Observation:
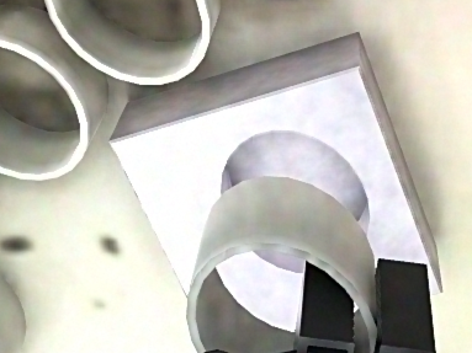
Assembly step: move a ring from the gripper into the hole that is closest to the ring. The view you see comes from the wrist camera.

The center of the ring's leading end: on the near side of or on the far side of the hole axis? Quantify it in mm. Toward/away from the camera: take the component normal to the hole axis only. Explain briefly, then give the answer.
Leading end at (289, 260), hole at (295, 204)
Gap along the axis ≈ 32.0 mm
Pushed straight in, it lands at (299, 160)
Its miss has a component of 44.1 px to the near side
Scale that way ≈ 4.22 px/mm
Offset = 44.1 / 4.22 = 10.5 mm
=> near side, 10.5 mm
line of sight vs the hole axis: 34 deg
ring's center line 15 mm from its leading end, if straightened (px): (284, 321)
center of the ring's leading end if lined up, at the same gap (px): (285, 309)
